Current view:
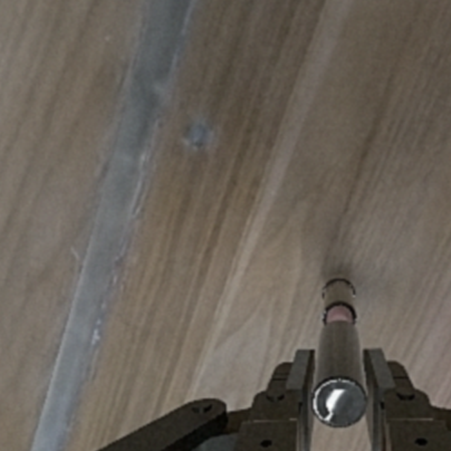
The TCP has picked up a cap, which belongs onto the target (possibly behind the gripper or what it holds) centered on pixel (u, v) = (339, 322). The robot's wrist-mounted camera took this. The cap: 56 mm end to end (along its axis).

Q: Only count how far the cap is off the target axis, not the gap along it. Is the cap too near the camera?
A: No
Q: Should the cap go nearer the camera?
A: Yes
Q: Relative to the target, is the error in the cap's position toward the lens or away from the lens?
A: Away from the lens
